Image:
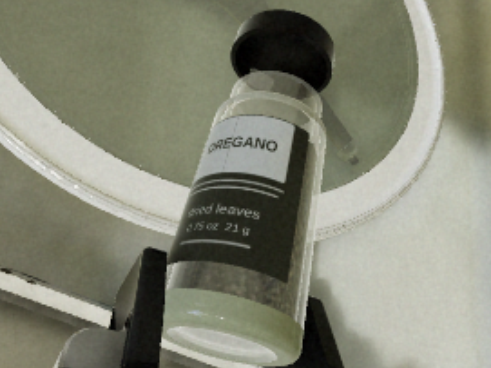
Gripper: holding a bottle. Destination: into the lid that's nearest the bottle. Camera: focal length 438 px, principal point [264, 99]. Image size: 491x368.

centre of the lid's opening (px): [280, 67]
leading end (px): [276, 103]
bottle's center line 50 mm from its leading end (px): [250, 215]
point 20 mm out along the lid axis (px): [270, 102]
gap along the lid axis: 18 mm
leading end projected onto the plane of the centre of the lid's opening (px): [284, 71]
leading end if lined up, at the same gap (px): [271, 99]
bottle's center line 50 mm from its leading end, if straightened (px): [246, 216]
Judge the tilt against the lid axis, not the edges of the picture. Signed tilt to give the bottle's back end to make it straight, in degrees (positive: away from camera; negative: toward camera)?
+2.2°
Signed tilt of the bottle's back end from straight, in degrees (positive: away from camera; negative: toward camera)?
-2.2°
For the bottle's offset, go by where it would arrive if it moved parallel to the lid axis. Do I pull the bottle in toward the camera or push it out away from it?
Pull it in toward the camera, 2 mm.
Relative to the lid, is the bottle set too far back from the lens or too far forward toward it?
Too far back from the lens, 2 mm.
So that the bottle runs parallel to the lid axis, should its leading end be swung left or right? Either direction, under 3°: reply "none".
none
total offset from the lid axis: 3 mm
